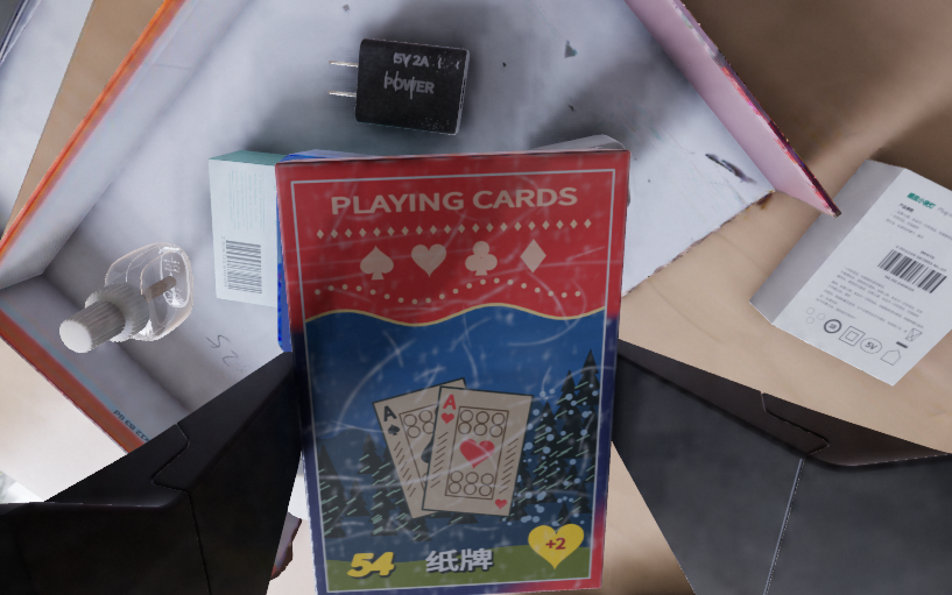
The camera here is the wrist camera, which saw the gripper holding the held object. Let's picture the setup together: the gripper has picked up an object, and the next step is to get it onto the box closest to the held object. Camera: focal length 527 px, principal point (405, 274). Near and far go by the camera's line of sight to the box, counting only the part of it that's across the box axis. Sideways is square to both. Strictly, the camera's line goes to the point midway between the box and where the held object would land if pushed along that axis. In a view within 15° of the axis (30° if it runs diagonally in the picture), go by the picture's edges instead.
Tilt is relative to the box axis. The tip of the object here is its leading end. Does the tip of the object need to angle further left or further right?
Further right
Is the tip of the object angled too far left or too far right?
Too far left
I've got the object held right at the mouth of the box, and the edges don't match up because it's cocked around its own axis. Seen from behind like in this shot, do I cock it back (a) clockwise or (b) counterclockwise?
a
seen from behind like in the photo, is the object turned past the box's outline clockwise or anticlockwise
anticlockwise
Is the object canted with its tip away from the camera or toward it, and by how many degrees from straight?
Tip away from the camera, 11°
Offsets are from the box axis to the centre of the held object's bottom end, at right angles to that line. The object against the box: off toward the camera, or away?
toward the camera
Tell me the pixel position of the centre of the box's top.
(343, 271)
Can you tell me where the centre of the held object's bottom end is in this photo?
(445, 362)
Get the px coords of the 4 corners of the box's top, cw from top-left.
(274, 152), (424, 169), (405, 378), (276, 357)
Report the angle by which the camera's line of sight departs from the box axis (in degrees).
26
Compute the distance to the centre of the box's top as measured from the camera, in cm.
21.9 cm
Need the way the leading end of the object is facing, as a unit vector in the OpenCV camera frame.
[-0.04, -0.25, 0.97]
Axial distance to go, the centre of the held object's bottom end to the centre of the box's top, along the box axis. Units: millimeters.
95.5 mm
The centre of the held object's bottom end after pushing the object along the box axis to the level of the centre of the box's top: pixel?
(473, 240)
